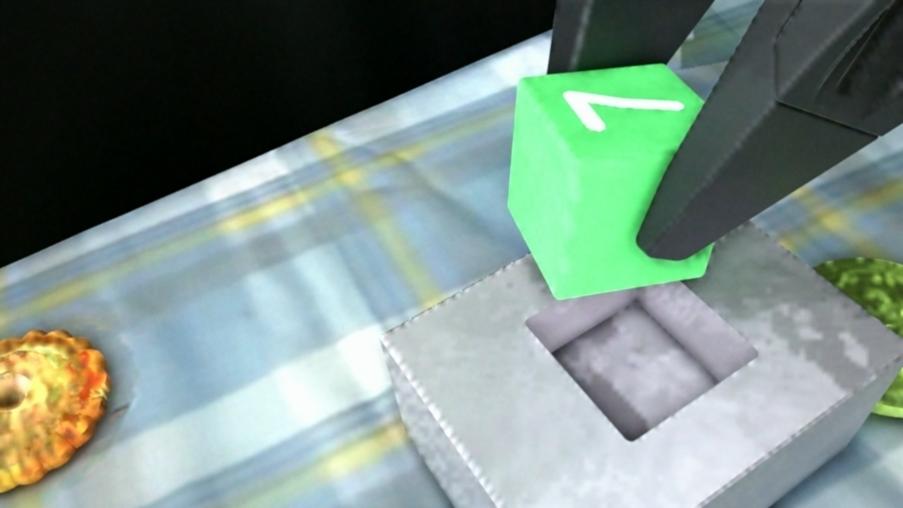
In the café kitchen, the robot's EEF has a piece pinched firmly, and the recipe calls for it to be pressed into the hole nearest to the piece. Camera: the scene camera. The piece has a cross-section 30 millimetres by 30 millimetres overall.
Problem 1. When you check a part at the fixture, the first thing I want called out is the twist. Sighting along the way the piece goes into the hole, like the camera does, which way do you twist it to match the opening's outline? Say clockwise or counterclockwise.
counterclockwise
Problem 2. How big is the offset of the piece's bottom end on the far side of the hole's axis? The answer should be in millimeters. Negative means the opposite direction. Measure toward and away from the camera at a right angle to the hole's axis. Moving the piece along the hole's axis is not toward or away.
16
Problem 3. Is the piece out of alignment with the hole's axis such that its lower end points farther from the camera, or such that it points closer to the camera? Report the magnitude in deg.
11.3 deg closer
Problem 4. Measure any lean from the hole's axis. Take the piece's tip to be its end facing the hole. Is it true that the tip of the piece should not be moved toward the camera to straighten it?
Yes
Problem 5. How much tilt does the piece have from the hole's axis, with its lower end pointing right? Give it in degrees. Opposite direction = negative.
-3.2
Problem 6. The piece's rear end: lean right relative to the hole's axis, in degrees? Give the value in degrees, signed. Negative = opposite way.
3.2
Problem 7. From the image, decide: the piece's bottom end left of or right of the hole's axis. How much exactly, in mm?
10 mm left
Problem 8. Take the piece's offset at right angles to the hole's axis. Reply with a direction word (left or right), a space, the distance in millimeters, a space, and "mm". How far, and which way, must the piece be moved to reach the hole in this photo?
right 10 mm
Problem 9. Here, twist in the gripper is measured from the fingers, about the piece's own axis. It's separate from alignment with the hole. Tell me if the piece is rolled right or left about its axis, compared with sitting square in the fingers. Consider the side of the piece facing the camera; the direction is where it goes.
Left
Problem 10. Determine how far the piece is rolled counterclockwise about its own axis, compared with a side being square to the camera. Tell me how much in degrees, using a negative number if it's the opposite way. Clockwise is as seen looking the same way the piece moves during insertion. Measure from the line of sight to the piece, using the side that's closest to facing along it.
29.3
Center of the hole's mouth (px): (638, 337)
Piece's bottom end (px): (600, 240)
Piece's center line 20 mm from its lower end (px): (616, 155)
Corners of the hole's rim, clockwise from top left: (522, 321), (645, 249), (761, 354), (629, 444)
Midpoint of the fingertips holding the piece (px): (611, 208)
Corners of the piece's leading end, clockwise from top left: (506, 207), (637, 189), (705, 278), (555, 303)
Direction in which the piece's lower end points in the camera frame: [-0.02, 0.77, 0.64]
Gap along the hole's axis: 8 mm
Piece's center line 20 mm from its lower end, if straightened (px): (607, 167)
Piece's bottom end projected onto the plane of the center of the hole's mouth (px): (597, 266)
